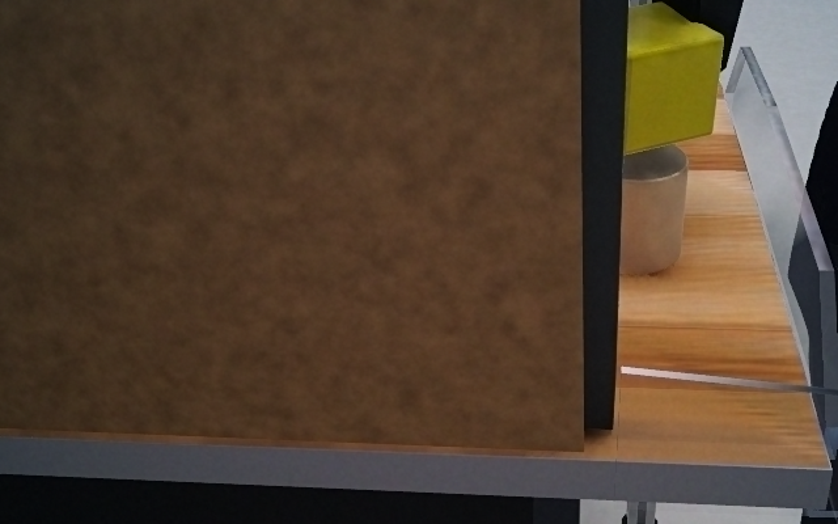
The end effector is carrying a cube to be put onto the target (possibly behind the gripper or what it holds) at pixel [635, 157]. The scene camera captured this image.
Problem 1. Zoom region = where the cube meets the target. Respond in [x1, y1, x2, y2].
[520, 0, 770, 250]
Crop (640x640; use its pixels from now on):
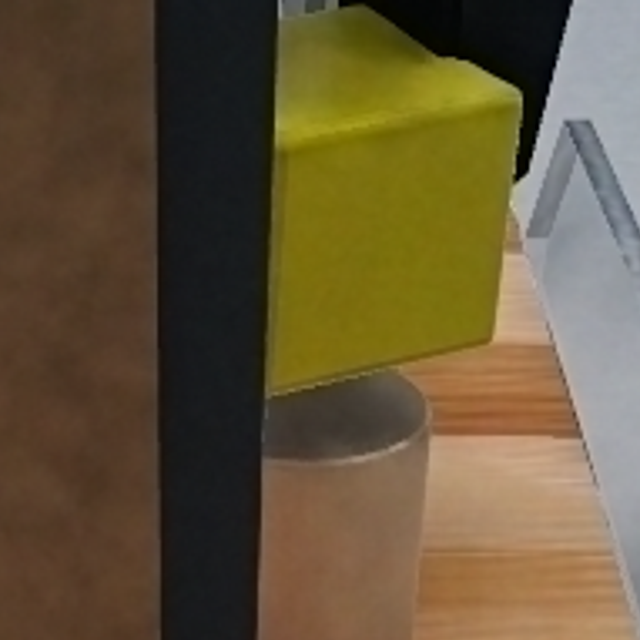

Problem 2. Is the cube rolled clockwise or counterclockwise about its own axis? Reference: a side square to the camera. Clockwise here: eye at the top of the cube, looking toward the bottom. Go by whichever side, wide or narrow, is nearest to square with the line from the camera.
counterclockwise

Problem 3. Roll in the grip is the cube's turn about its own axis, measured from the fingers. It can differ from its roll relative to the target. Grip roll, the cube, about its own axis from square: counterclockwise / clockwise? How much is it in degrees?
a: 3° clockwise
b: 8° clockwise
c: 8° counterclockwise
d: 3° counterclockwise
c

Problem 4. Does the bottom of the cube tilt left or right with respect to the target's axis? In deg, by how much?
left, 1°

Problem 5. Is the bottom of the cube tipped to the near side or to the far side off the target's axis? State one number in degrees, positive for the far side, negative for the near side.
+1

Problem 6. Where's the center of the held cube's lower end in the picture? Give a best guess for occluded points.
(302, 321)

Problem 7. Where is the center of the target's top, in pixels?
(297, 402)

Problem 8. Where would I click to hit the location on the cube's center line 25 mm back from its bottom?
(319, 99)

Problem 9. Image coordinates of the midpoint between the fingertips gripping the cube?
(270, 221)

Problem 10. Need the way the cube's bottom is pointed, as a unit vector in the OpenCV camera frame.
[0.03, 0.85, 0.53]

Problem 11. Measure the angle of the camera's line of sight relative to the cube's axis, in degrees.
65°

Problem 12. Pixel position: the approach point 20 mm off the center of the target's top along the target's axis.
(307, 230)

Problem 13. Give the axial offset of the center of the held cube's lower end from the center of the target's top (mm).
10 mm

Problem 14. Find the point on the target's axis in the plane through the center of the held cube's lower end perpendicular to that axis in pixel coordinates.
(302, 321)

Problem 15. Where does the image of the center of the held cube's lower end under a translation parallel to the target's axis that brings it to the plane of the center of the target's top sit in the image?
(297, 402)
